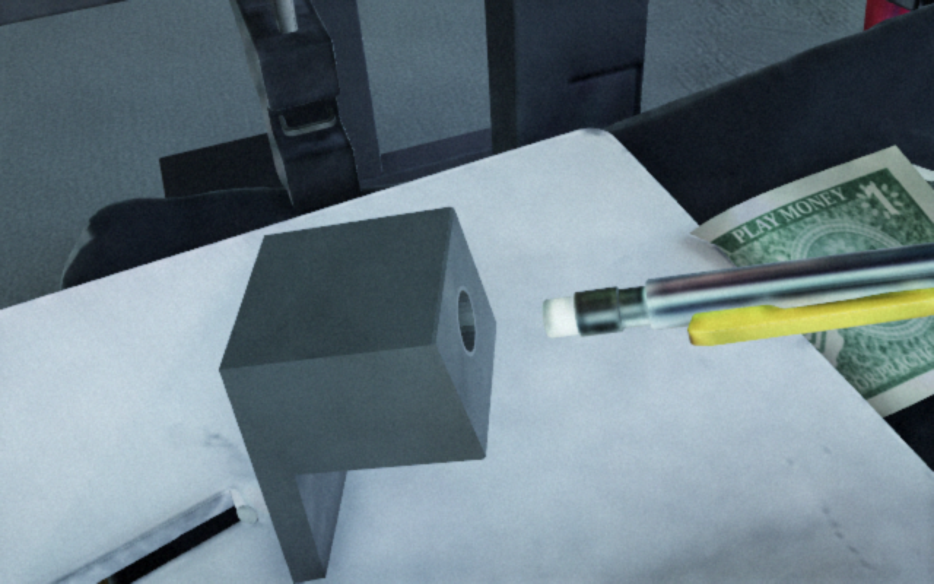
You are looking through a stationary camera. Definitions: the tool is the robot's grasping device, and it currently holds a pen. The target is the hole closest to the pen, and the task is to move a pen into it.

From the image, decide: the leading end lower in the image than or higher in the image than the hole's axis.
lower
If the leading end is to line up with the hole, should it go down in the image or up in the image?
up
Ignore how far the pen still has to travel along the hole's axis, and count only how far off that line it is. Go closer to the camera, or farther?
Closer.
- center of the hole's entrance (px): [466, 321]
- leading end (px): [545, 319]
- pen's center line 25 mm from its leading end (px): [705, 298]
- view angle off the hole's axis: 75°
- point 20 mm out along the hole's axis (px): [589, 306]
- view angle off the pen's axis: 80°
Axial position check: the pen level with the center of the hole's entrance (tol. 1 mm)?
no
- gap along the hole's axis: 12.6 mm
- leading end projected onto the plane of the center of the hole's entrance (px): [469, 328]
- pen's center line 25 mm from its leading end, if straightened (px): [705, 299]
